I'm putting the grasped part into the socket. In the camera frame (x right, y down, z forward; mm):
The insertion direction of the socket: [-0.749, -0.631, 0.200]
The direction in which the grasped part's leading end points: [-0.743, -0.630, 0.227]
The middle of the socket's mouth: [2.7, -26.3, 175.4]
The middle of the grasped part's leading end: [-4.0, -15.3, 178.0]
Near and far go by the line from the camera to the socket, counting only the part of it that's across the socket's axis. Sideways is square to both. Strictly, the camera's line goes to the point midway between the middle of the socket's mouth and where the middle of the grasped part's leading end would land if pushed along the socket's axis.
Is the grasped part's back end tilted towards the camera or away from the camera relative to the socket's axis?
towards
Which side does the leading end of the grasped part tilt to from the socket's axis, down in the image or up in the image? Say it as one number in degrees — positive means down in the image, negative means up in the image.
0
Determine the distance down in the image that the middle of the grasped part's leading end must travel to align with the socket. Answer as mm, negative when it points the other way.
-13
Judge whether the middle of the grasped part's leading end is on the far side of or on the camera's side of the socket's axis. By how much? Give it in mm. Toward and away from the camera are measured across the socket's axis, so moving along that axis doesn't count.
far side, 2 mm
